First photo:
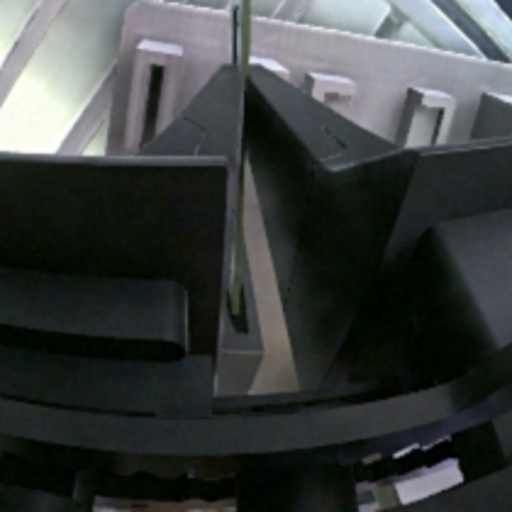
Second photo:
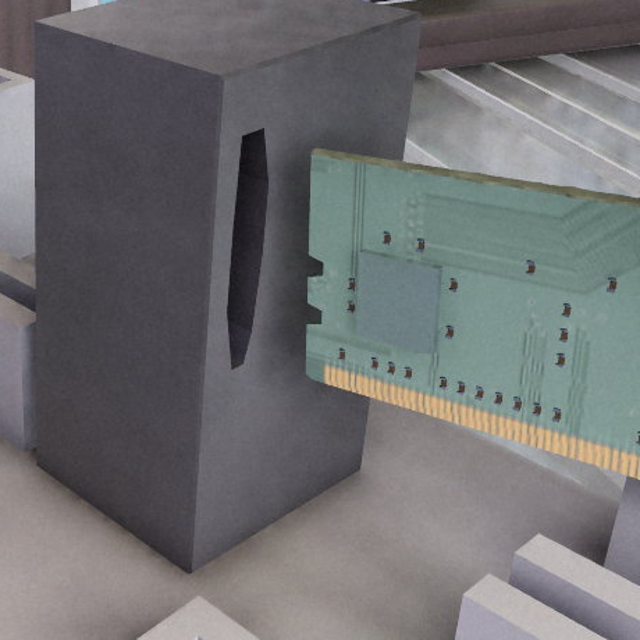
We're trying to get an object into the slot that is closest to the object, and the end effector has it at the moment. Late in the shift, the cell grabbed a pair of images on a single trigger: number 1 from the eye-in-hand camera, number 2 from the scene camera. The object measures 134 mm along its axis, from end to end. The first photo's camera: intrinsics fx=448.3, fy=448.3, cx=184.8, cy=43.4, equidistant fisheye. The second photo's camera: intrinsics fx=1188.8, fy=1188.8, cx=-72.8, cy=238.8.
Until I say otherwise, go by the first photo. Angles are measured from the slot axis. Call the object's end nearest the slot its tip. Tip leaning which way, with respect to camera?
Away from the camera.

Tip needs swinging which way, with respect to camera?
Toward the camera.

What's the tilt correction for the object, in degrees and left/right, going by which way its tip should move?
9° left

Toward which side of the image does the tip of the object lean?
Right

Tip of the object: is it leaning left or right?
Right.

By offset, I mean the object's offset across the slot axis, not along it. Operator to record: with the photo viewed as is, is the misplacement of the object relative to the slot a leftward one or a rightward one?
Leftward

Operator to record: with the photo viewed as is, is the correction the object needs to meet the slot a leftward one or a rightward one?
Rightward
